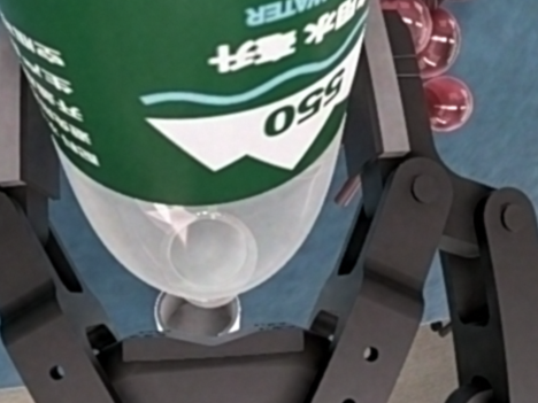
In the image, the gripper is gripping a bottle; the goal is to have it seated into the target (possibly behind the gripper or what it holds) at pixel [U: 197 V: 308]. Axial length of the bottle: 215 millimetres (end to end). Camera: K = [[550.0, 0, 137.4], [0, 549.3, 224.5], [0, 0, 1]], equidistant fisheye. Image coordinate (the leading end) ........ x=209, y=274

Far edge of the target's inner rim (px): x=195, y=278
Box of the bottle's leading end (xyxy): [174, 242, 244, 307]
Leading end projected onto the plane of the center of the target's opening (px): x=210, y=290

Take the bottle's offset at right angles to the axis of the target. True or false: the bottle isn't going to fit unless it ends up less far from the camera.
True

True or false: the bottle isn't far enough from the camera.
False
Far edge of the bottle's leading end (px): x=206, y=242
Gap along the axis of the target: 10.6 mm

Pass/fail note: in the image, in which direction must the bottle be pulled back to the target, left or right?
Left

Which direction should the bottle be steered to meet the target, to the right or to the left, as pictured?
It should be steered to the left.

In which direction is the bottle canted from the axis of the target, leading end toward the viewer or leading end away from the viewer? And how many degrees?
Away, 12.5°
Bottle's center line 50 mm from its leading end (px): x=205, y=204
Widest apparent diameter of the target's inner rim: 74 px
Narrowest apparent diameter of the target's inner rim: 61 px
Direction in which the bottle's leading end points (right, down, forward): [0.14, 0.48, 0.87]
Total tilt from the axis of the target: 12.5°
